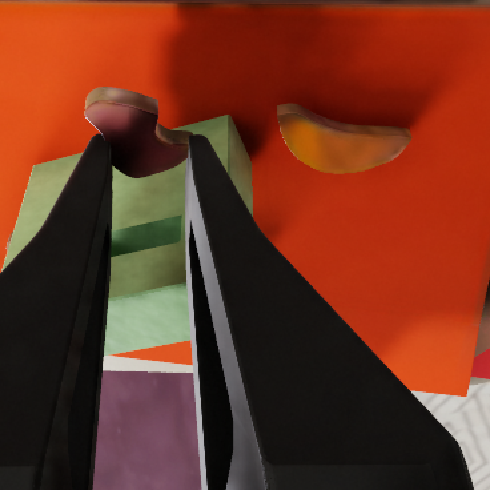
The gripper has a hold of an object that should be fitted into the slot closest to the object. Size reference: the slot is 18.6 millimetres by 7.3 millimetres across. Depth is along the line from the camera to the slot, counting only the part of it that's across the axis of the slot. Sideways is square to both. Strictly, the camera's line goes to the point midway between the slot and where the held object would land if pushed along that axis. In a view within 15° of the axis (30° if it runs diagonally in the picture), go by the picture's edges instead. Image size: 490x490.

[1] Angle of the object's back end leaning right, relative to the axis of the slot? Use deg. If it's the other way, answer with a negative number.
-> -11
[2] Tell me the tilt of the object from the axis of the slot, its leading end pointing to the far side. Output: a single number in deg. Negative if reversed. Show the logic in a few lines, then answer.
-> If it were straight, the object would be seen about 53° from end-on
It's seen about 47° from end-on
Its back end leans 53 - 47 = 6° to the near side, so its leading end points to the far side
Answer: 6
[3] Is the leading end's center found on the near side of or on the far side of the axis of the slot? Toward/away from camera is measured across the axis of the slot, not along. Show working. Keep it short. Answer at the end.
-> Leading end at (164, 164), slot at (139, 237)
Gap along the axis ≈ 20.8 mm
Pushed straight in, it lands at (204, 239)
Its miss has a component of 34.6 px to the near side
Scale that way ≈ 3.4 px/mm
Offset = 34.6 / 3.4 = 10.2 mm
Answer: near side
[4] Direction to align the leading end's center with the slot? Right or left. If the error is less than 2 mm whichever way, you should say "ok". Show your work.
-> Leading end at (164, 164), slot at (139, 237)
Gap along the axis ≈ 20.8 mm
Pushed straight in, it lands at (204, 239)
Its miss has a component of 55.7 px right
Scale that way ≈ 5.04 px/mm
Offset = 55.7 / 5.04 = 11.1 mm
Answer: left
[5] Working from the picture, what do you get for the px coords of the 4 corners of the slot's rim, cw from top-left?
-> (100, 233), (182, 214), (180, 241), (95, 260)
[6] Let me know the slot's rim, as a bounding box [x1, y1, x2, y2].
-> [95, 214, 182, 260]
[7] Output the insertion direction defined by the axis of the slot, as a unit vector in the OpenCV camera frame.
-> [0.37, 0.76, 0.53]
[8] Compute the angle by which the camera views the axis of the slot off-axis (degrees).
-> 49°
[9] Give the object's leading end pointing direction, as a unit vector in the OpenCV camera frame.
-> [0.49, 0.61, 0.63]
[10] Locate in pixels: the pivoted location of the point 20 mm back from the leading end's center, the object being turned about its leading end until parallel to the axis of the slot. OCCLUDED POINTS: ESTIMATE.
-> (120, 79)
